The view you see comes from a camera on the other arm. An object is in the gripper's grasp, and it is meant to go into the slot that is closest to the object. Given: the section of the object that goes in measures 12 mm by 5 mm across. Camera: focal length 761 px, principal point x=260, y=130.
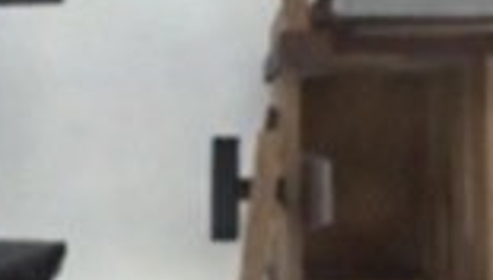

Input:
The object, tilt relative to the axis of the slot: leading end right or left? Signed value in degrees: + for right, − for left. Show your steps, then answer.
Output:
Leading end at x=273, y=108
50 mm back along its center line: x=256, y=239
If it were straight, that would be at x=274, y=238
The difference has a component of 17.8 px left
At about 2.64 px/mm, that's 17.8 / 2.64 = 6.7 mm
Its back end leans asin(6.7 / 50) = 8° that way, so its leading end points right
Answer: 8
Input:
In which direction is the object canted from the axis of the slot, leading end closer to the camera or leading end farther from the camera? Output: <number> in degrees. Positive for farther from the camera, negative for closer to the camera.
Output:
8
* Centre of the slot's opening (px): x=295, y=64
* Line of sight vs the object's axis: 81 degrees
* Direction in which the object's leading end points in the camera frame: [0.13, -0.98, 0.12]
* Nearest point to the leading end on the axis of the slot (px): x=296, y=108
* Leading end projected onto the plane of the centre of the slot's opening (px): x=272, y=62
